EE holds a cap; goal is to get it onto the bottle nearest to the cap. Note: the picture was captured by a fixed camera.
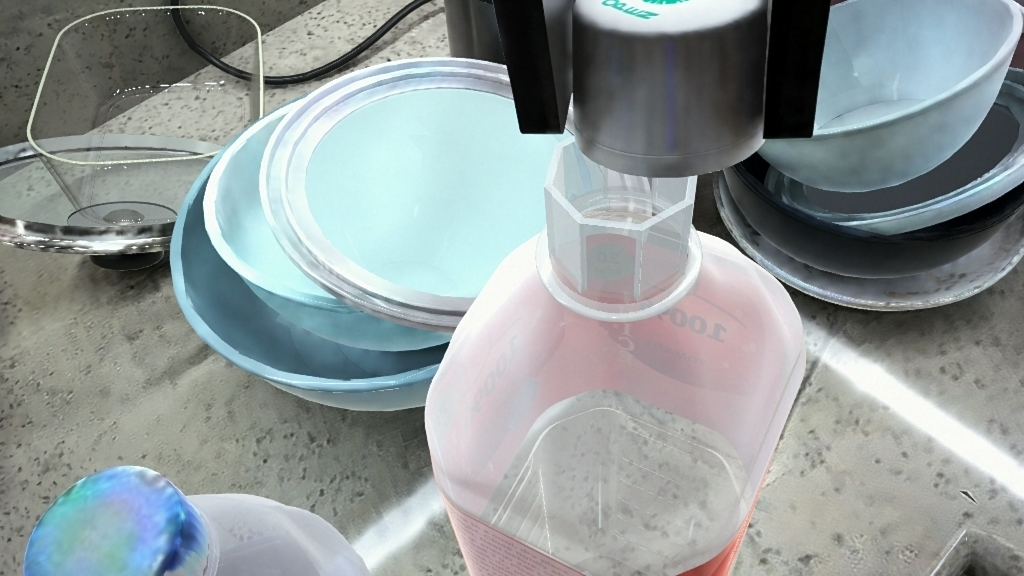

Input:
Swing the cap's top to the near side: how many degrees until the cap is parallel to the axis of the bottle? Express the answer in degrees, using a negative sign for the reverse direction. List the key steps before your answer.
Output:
If it were straight, the cap would be seen about 48° from end-on
It's seen about 62° from end-on
Its top leans 62 - 48 = 14° to the far side, so its leading end points to the near side
So: +14
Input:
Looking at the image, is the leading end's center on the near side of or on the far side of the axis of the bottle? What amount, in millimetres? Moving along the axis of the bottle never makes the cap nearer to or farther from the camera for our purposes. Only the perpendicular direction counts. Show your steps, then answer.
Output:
Leading end at [669, 130], bottle at [622, 172]
Gap along the axis ≈ 6.6 mm
Pushed straight on, it lands at [666, 158]
Its miss has a component of 15.4 px to the far side
Scale that way ≈ 3.99 px/mm
Offset = 15.4 / 3.99 = 3.9 mm
So: 3.9 mm to the far side
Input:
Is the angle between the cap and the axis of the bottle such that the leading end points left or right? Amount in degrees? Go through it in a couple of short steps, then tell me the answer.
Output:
Leading end at [669, 130]
20 mm back along its center line: [670, 16]
If it were straight, that would be at [677, 32]
The difference has a component of 7.6 px left
At about 6.51 px/mm, that's 7.6 / 6.51 = 1.2 mm
Its top leans asin(1.2 / 20) = 3° that way, so its leading end points right
So: 3° right
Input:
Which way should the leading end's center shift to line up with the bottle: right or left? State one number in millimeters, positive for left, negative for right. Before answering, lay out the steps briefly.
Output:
Leading end at [669, 130], bottle at [622, 172]
Gap along the axis ≈ 6.6 mm
Pushed straight on, it lands at [666, 158]
Its miss has a component of 44.0 px right
Scale that way ≈ 5.69 px/mm
Offset = 44.0 / 5.69 = 7.7 mm
So: +7.7
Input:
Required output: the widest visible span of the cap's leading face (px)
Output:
193
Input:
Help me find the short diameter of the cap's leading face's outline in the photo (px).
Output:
92
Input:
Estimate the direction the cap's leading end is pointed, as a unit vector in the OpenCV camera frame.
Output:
[0.10, 0.79, 0.61]
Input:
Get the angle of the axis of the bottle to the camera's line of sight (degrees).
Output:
45
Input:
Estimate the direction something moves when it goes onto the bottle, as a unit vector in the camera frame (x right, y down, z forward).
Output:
[0.08, 0.61, 0.79]
